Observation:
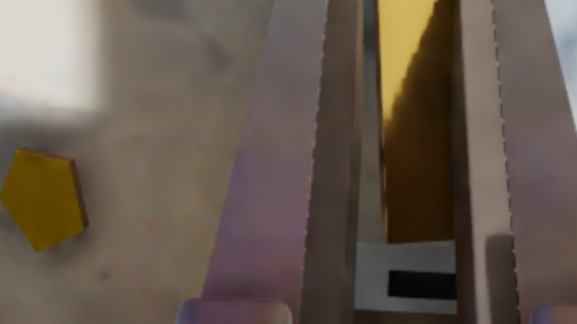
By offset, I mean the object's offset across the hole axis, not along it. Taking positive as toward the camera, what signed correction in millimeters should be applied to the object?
+3.1 mm
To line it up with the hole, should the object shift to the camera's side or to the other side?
the camera's side
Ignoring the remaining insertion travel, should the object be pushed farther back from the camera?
No.
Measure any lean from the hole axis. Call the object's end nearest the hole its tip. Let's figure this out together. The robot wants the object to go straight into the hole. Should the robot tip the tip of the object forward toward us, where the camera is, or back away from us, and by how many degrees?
Back away from us, 2 degrees.
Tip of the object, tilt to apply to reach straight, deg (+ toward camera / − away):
-2°
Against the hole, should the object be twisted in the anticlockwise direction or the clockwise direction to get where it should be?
clockwise
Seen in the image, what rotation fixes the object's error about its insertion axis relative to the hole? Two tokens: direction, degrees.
clockwise 12
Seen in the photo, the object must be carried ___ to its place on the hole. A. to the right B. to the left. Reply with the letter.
A
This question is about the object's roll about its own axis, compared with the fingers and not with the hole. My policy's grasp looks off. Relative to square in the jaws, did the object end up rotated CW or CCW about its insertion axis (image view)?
CCW
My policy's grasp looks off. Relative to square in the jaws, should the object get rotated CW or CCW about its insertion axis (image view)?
CW
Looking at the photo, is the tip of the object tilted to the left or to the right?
To the right.
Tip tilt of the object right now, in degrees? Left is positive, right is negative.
-4°
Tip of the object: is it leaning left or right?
Right.
